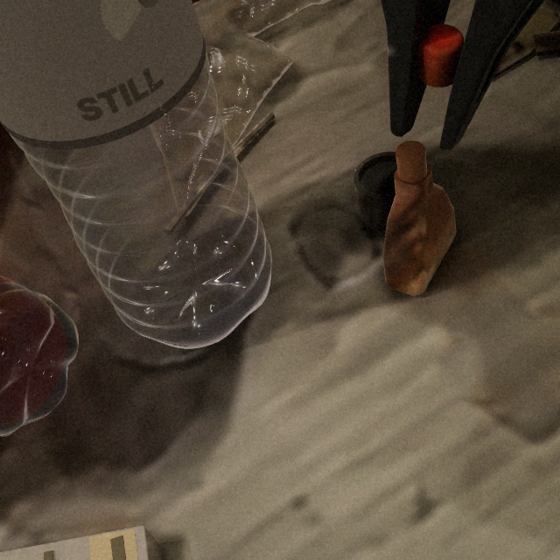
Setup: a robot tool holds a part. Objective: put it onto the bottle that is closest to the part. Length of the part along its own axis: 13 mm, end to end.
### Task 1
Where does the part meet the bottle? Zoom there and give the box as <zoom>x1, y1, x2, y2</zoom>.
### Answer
<zoom>360, 0, 560, 200</zoom>
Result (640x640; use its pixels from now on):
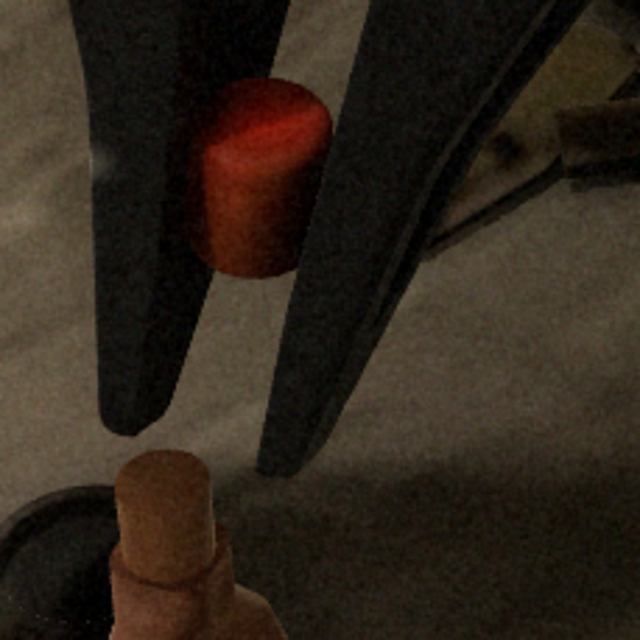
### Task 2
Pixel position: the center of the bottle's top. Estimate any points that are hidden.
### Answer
[162, 481]
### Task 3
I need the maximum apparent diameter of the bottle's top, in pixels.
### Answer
96 px
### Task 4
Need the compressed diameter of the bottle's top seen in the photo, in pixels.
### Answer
66 px
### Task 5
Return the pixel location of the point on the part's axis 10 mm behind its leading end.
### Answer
[260, 149]
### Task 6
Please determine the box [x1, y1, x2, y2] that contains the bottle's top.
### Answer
[114, 448, 209, 514]
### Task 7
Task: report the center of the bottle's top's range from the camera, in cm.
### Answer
26.7 cm
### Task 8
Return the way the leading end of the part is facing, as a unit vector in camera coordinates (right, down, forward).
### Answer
[0.11, 0.50, 0.86]
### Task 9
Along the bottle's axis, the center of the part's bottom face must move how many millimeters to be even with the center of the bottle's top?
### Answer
28.3 mm
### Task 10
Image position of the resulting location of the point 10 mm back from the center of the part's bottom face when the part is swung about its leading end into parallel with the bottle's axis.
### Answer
[249, 140]
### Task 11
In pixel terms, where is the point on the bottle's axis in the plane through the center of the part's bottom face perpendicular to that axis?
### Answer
[138, 253]
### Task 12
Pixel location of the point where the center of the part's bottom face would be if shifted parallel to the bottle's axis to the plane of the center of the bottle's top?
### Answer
[268, 464]
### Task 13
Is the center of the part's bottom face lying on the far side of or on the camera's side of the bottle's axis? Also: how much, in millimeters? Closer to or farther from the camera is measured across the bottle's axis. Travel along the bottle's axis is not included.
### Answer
Far side, 0.8 mm
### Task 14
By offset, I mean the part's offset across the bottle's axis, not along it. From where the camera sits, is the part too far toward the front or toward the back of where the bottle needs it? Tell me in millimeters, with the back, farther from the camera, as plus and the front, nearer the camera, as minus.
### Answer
+0.8 mm
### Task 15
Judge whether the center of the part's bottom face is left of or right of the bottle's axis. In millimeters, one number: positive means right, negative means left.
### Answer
10.4
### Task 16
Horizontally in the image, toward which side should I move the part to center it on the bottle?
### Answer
The left.
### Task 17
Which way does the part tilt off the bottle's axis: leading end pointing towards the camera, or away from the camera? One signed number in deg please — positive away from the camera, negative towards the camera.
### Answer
8
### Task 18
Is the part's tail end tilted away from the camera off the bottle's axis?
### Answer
No
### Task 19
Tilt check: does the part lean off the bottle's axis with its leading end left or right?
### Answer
Left
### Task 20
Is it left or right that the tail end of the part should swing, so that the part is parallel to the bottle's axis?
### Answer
Left
